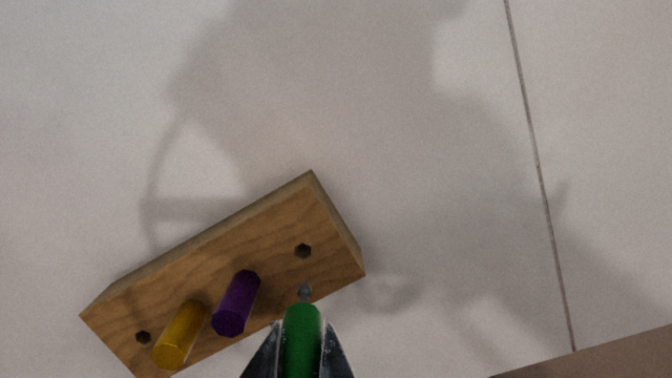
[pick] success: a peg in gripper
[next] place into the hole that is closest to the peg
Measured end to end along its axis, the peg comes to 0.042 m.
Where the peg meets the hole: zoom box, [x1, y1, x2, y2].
[230, 218, 390, 378]
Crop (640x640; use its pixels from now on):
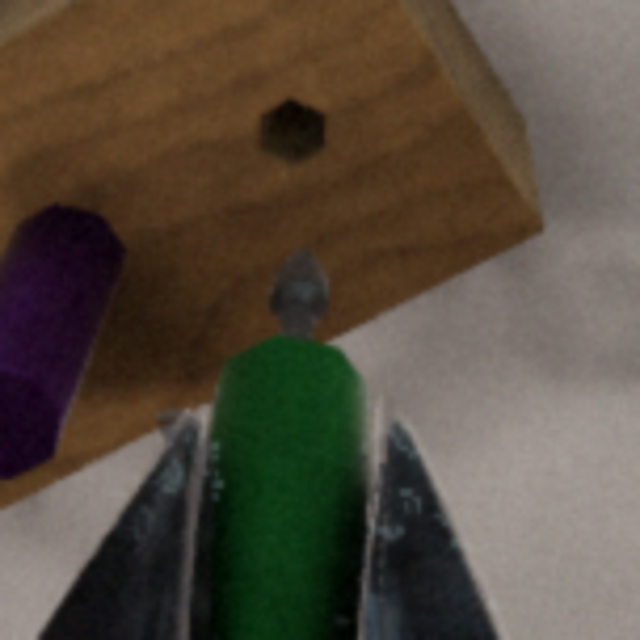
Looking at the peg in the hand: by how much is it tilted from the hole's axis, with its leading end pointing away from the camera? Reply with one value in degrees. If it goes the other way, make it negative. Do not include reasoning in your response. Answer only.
-7
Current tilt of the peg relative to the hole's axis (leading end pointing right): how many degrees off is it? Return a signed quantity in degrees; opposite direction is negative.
-1
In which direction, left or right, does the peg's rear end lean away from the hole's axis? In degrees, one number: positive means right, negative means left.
1
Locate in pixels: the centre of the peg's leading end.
[303, 253]
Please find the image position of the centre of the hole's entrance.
[292, 132]
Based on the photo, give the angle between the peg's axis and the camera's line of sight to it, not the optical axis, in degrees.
39°
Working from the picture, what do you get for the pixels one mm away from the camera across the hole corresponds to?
9.3
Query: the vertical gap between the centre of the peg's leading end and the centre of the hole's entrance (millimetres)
21 mm
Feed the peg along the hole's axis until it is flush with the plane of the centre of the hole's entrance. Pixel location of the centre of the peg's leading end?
[316, 138]
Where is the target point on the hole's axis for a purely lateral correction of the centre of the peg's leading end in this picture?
[275, 247]
